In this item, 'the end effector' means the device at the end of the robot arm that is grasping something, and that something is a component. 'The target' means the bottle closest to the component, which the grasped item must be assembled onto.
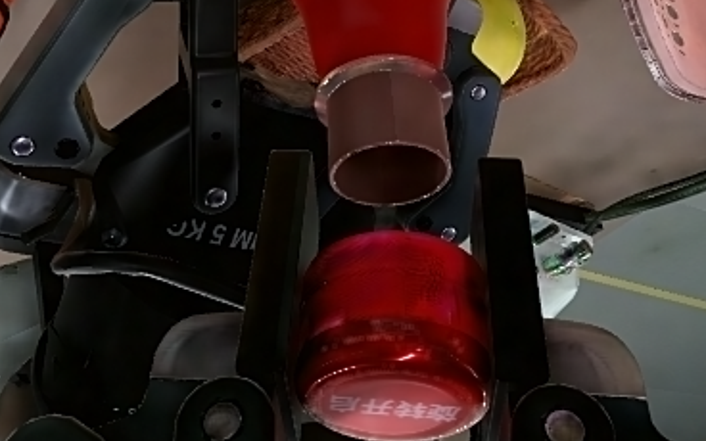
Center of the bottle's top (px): (390, 176)
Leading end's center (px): (394, 282)
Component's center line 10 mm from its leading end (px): (394, 344)
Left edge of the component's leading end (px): (304, 284)
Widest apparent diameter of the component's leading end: 183 px
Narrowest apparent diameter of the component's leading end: 100 px
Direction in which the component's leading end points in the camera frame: [0.04, -0.66, 0.75]
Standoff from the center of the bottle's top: 27.8 mm
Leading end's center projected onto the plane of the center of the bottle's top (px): (380, 133)
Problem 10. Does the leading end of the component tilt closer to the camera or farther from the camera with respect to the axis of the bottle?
Farther
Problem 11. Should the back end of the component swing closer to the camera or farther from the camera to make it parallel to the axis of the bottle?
Farther
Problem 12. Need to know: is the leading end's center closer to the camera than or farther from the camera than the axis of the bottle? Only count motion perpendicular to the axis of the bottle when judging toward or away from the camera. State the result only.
Closer
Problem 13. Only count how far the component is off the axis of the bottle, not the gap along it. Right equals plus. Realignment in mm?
1.1 mm
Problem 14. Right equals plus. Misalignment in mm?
-1.1 mm
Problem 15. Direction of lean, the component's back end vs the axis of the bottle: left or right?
Left
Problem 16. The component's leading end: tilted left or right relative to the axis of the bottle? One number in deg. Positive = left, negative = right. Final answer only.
-5
